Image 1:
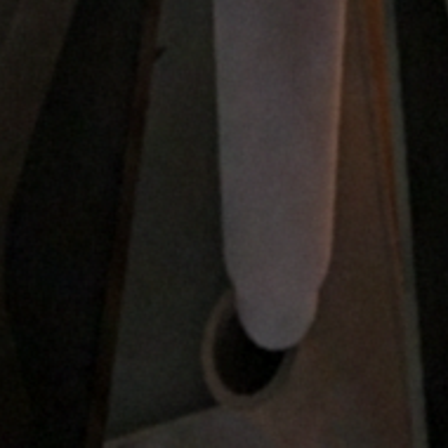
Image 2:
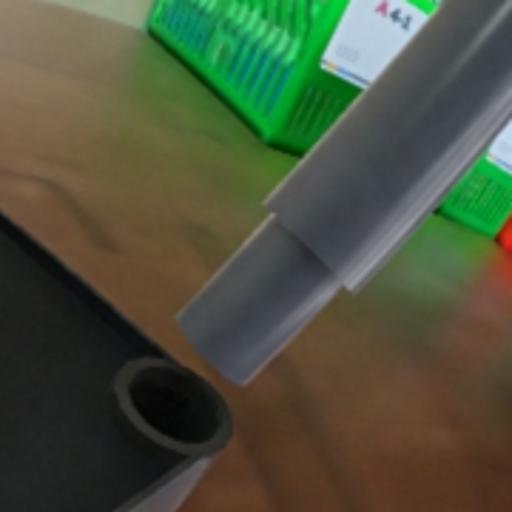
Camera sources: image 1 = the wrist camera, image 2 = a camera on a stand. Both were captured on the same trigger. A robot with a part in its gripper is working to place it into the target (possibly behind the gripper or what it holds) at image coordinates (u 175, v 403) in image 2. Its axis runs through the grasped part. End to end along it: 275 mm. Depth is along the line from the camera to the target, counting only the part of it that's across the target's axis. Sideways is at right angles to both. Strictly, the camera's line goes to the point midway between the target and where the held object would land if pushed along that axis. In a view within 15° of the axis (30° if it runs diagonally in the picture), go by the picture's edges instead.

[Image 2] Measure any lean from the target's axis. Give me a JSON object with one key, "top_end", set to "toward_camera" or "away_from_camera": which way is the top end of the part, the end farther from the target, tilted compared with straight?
{"top_end": "away_from_camera"}
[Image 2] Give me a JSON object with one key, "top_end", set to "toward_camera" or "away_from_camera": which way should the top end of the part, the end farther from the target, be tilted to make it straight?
{"top_end": "toward_camera"}
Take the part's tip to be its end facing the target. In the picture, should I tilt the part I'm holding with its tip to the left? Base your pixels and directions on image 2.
No
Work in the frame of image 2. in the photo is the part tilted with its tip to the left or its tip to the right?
left
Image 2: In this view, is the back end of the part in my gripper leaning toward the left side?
No
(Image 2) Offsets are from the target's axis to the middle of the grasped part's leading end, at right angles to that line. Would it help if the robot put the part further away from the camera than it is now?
No
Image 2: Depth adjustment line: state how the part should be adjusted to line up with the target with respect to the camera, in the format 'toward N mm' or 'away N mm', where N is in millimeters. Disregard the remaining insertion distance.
toward 7 mm
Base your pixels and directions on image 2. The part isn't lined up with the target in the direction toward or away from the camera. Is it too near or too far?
Too far
